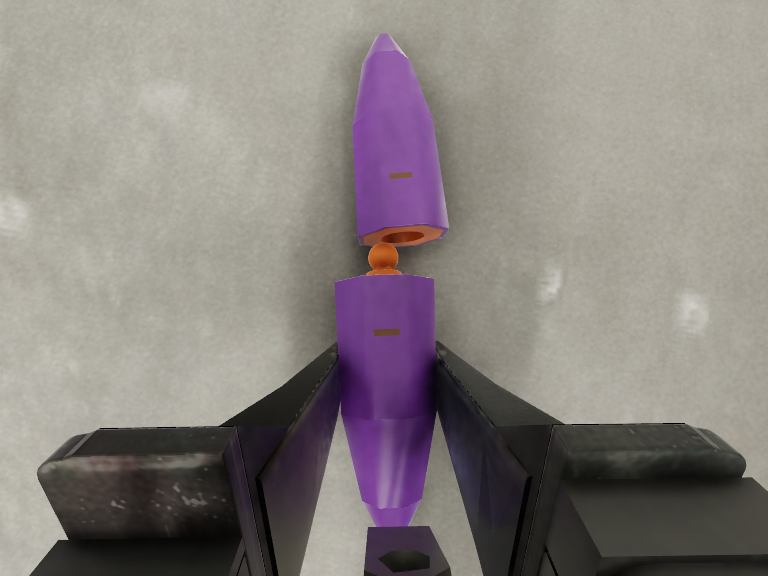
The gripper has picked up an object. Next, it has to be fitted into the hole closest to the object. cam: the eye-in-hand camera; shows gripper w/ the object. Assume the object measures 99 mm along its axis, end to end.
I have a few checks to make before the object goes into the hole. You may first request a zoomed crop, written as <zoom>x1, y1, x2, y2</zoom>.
<zoom>320, 220, 460, 360</zoom>
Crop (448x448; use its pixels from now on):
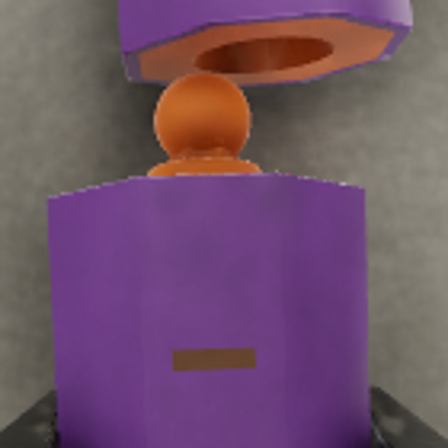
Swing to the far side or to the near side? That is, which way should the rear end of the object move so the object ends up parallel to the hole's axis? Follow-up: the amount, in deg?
far side, 4 degrees
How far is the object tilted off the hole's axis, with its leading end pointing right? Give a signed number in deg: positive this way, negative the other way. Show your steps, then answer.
Leading end at (201, 74)
30 mm back along its center line: (210, 336)
If it were straight, that would be at (224, 336)
The difference has a component of 13.8 px left
At about 8.96 px/mm, that's 13.8 / 8.96 = 1.5 mm
Its rear end leans asin(1.5 / 30) = 3° that way, so its leading end points right
Final answer: 3
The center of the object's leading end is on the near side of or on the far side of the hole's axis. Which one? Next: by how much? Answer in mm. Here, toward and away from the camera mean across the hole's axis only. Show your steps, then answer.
Leading end at (201, 74), hole at (263, 55)
Gap along the axis ≈ 3.3 mm
Pushed straight in, it lands at (198, 46)
Its miss has a component of 15.2 px to the near side
Scale that way ≈ 1.97 px/mm
Offset = 15.2 / 1.97 = 7.7 mm
Final answer: near side, 7.7 mm
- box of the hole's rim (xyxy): [196, 37, 331, 71]
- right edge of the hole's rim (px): (332, 48)
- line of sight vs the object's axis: 74 degrees
